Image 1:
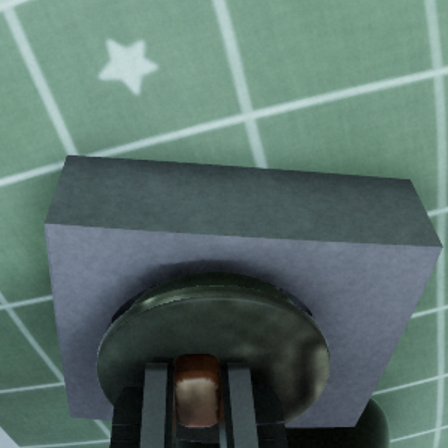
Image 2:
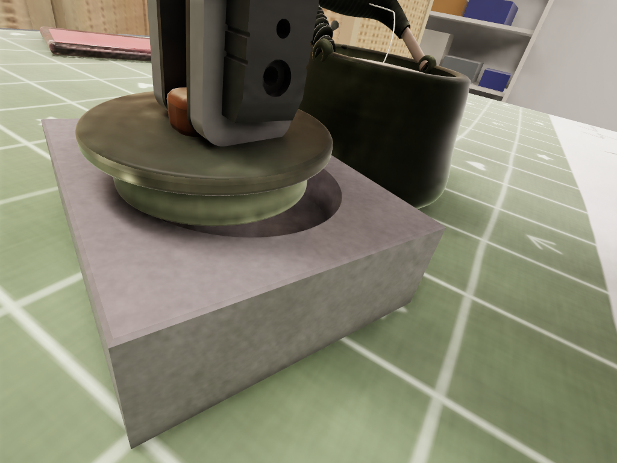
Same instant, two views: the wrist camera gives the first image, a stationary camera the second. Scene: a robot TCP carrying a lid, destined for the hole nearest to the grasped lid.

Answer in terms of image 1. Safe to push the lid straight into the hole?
Not yet. Swing the lid's tail end 3 degrees away from the camera, pivoting on its leading end. Shift the lid 7.3 mm away from the camera. Then slide it straight in.
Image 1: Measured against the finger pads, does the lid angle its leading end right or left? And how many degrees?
1 degree right
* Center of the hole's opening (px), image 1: (212, 351)
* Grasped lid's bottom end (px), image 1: (212, 339)
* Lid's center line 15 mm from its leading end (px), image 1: (213, 383)
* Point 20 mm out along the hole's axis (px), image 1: (214, 411)
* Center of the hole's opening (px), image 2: (239, 176)
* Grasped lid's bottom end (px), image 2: (216, 174)
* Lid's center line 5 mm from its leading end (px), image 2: (216, 157)
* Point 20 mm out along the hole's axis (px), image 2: (244, 105)
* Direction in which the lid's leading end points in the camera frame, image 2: [-0.13, 0.81, 0.58]
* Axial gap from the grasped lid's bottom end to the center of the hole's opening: 1.8 mm
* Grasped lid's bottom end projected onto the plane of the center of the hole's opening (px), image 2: (216, 180)
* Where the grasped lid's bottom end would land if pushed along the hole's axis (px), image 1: (212, 334)
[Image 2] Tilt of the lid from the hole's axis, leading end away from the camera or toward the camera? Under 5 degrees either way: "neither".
neither
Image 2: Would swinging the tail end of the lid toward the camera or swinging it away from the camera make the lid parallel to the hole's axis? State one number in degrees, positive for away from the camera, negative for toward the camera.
2
